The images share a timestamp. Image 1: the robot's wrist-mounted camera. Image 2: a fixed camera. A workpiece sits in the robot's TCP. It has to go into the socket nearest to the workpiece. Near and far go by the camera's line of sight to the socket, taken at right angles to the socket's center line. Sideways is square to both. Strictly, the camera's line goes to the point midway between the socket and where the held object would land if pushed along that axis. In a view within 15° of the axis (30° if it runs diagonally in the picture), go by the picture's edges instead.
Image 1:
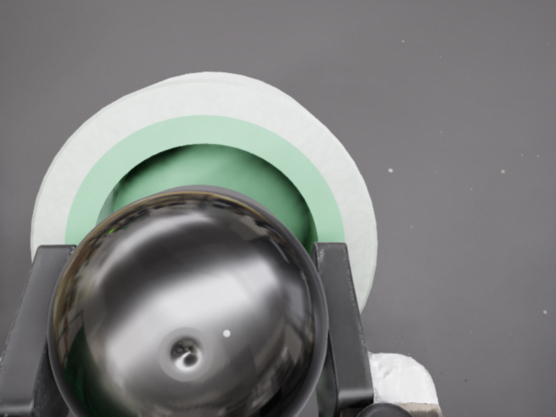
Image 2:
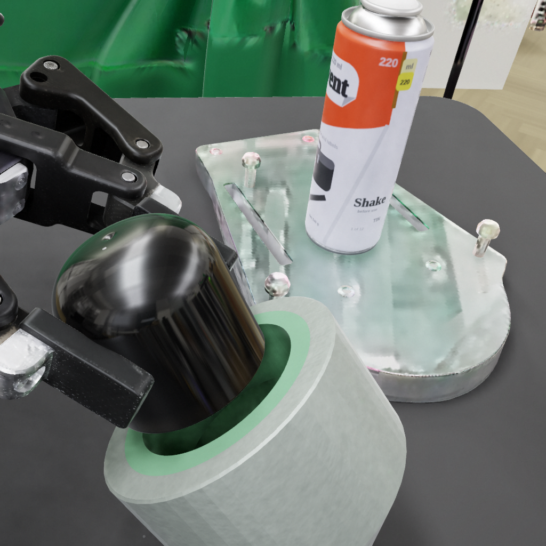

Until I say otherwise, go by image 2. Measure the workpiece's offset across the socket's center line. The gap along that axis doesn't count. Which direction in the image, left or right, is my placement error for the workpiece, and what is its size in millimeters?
Left, 3.3 mm
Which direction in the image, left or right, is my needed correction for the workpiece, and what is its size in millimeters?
Right, 3.3 mm
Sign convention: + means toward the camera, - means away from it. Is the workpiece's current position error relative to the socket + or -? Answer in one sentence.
The error is -.
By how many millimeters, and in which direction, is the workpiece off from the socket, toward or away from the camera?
6.9 mm away from the camera
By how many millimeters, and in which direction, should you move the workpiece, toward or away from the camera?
6.9 mm toward the camera
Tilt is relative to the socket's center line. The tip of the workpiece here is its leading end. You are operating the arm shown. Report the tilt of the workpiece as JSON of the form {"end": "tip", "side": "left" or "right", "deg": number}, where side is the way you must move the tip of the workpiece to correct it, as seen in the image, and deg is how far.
{"end": "tip", "side": "right", "deg": 6}
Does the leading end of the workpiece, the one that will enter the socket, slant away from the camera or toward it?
away
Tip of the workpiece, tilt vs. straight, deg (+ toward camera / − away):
-10°
